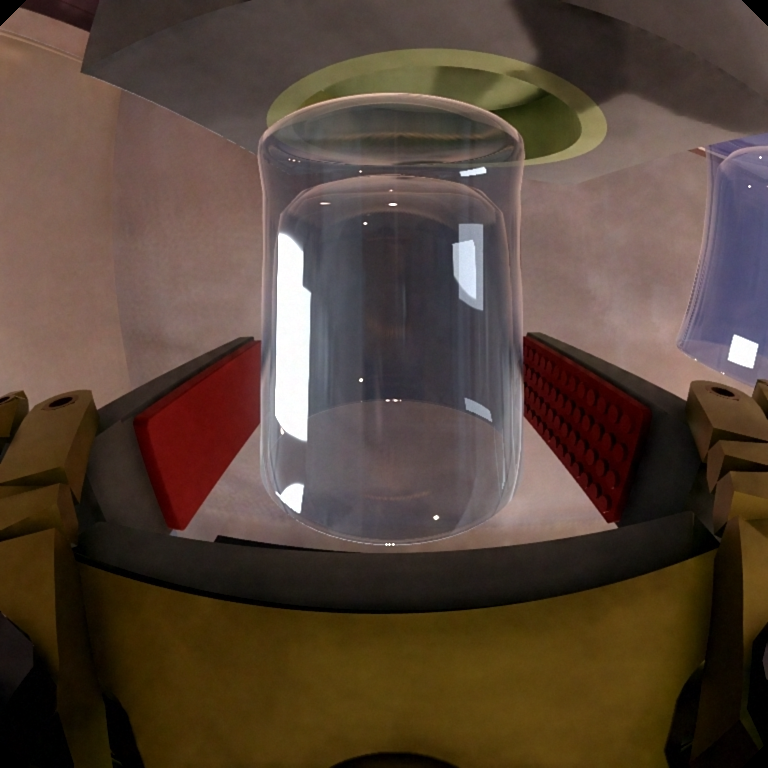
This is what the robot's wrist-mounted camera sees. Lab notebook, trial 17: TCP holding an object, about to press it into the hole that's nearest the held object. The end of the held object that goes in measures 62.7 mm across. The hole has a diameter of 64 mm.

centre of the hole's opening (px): (437, 131)
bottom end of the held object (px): (391, 140)
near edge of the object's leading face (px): (380, 88)
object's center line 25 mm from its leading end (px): (391, 237)
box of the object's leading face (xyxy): [260, 88, 521, 167]
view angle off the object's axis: 72°
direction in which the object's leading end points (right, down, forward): [0.00, -0.93, -0.36]
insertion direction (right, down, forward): [0.00, -0.94, -0.35]
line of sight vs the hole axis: 71°

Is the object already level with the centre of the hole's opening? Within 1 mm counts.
yes
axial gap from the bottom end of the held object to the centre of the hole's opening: 0.7 mm
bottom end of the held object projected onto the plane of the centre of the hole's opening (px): (391, 137)
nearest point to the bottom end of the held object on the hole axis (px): (437, 133)
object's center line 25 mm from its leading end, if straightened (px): (391, 237)

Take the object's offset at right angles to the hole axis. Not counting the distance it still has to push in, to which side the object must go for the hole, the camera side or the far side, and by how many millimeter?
To the camera side, 5.9 mm.

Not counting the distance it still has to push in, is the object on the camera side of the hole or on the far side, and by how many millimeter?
On the far side, 5.9 mm.

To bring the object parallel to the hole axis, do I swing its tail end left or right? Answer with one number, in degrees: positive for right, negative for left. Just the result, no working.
0

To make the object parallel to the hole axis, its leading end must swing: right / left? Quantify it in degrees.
0°

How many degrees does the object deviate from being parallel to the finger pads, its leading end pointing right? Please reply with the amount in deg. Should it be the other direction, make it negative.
1
